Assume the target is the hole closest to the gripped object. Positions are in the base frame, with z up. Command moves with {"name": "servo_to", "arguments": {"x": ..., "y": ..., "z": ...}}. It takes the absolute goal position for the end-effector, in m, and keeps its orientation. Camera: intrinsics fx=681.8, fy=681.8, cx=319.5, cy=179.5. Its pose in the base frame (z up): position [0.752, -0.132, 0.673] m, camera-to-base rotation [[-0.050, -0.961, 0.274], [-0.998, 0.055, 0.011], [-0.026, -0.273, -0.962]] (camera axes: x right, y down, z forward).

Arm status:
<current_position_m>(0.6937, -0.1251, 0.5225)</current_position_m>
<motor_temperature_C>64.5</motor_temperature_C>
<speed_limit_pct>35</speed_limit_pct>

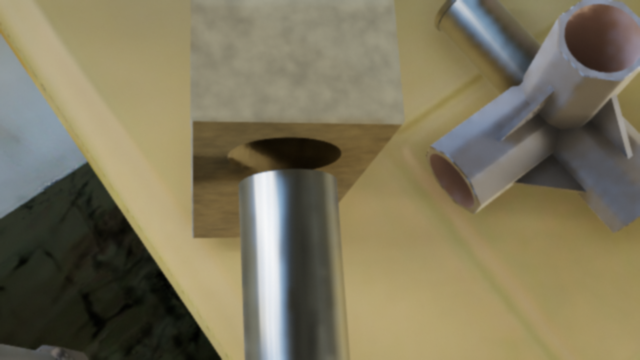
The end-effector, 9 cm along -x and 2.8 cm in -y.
{"name": "servo_to", "arguments": {"x": 0.6037, "y": -0.1531, "z": 0.5225}}

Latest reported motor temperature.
64.5 C

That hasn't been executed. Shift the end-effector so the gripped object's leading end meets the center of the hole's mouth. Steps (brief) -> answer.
Now at (0.6937, -0.1251, 0.5225)
Move by (0.0048, 0.0002, 0.0037)
x: 0.6937 + 0.0048 = 0.6985
y: -0.1251 + 0.0002 = -0.1249
z: 0.5225 + 0.0037 = 0.5262
Final answer: {"name": "servo_to", "arguments": {"x": 0.6985, "y": -0.1249, "z": 0.5262}}
